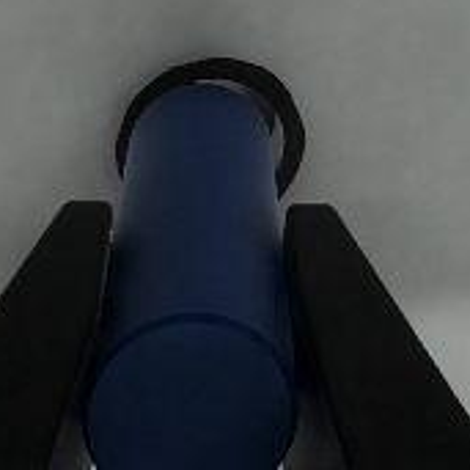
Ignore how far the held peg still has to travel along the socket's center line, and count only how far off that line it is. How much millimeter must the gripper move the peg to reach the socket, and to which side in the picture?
1.2 mm to the right
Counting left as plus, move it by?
-1.2 mm
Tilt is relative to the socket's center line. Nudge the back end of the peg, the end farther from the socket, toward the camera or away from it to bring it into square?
Away from it
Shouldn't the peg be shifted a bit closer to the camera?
No
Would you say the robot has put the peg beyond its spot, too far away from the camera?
No
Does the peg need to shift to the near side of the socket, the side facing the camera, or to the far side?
far
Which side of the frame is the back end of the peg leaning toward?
Left
